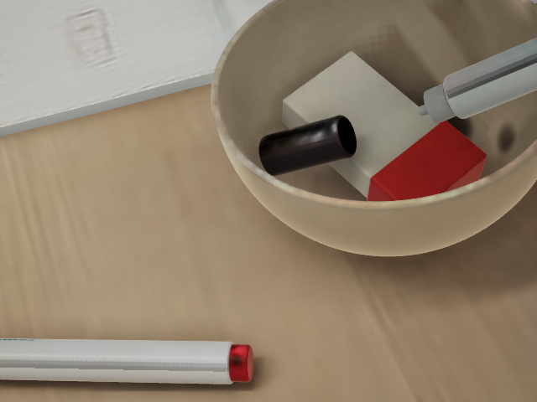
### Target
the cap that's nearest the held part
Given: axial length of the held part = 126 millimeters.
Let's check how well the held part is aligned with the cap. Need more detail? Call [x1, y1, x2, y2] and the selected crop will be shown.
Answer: [237, 0, 537, 300]
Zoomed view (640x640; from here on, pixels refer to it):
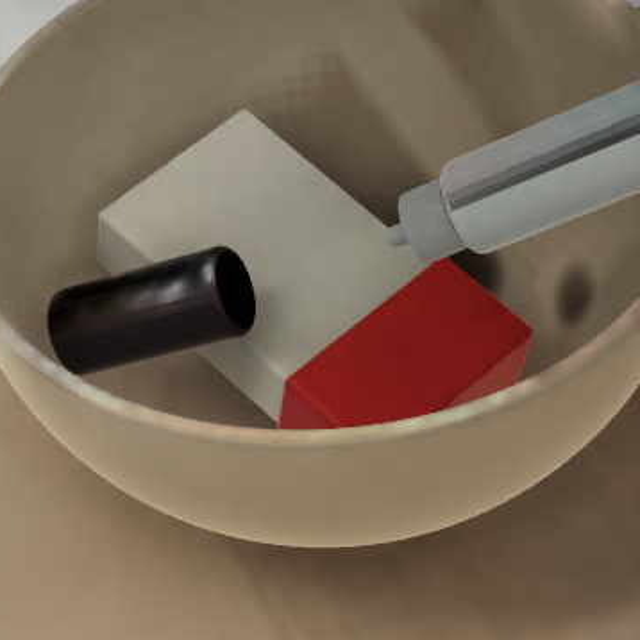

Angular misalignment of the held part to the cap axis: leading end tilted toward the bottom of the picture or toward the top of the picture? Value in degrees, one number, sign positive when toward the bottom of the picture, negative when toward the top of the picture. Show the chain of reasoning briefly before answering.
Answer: Leading end at (387, 240)
30 mm back along its center line: (564, 166)
If it were straight, that would be at (574, 190)
The difference has a component of 25.0 px toward the top of the picture
At about 6.81 px/mm, that's 25.0 / 6.81 = 3.7 mm
Its tail end leans asin(3.7 / 30) = 7° that way, so its leading end points toward the bottom of the picture
Final answer: 7

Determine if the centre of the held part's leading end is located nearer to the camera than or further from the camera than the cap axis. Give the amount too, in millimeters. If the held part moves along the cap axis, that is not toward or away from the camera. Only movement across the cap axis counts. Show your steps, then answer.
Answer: Leading end at (387, 240), cap at (235, 289)
Gap along the axis ≈ 24.8 mm
Pushed straight in, it lands at (245, 278)
Its miss has a component of 11.7 px further from the camera
Scale that way ≈ 2.61 px/mm
Offset = 11.7 / 2.61 = 4.5 mm
Final answer: Further, 4.5 mm
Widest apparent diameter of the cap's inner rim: 81 px
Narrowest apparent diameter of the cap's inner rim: 33 px
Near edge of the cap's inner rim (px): (219, 294)
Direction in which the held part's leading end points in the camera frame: [-0.79, 0.32, 0.52]
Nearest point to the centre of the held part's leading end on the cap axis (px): (379, 251)
